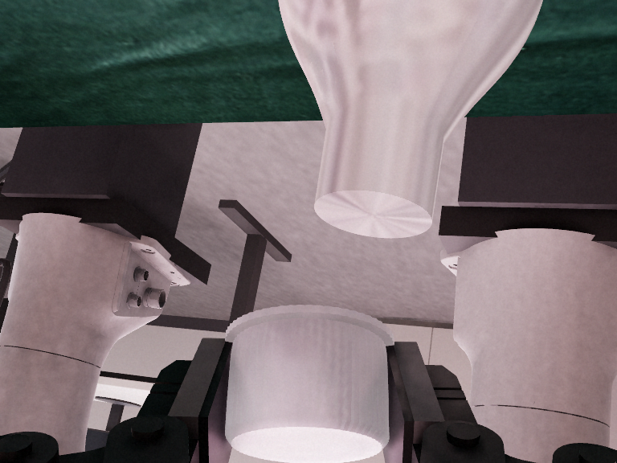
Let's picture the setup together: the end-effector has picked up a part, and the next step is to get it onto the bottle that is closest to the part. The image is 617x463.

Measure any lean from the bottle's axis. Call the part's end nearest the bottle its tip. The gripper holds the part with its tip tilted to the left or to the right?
The tip is tilted to the left.

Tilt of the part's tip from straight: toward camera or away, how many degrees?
Away, 10°

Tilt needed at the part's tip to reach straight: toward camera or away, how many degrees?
Toward, 10°

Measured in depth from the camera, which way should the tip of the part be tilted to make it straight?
Toward the camera

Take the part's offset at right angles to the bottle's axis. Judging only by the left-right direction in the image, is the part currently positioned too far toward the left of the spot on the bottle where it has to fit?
Yes

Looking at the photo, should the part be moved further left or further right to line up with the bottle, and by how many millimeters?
Further right, 9.0 mm

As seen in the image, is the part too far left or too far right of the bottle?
Too far left
